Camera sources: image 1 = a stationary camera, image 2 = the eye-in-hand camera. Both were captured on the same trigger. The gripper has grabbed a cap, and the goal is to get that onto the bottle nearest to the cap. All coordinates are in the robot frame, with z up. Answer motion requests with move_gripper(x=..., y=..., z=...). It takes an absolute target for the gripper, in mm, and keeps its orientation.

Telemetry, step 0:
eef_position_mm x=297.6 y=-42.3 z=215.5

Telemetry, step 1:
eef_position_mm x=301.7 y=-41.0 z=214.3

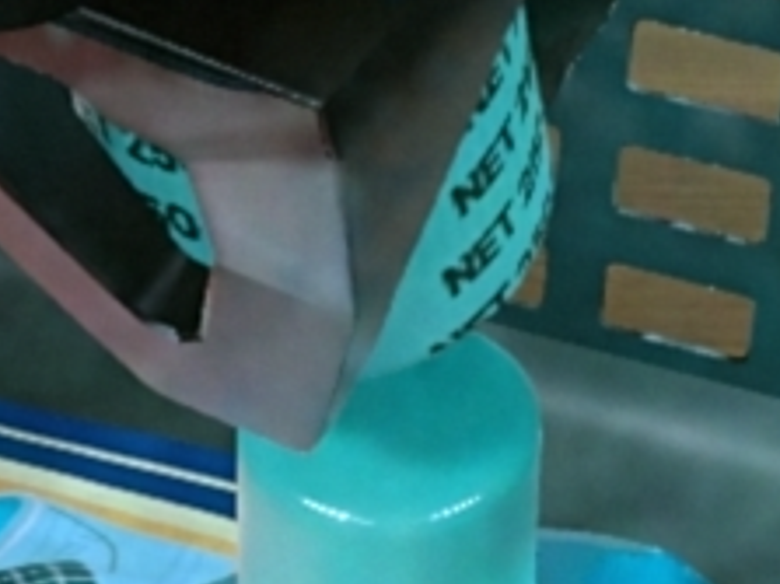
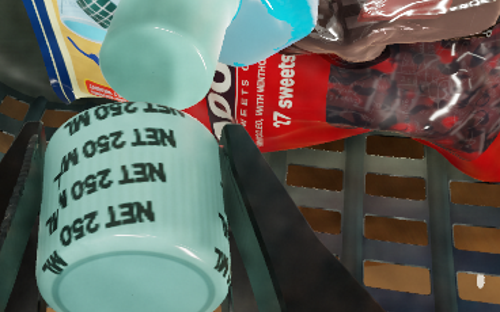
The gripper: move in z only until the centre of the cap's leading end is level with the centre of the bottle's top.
move_gripper(x=301.7, y=-41.0, z=195.4)
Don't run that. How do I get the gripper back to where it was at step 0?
move_gripper(x=297.6, y=-42.3, z=215.5)
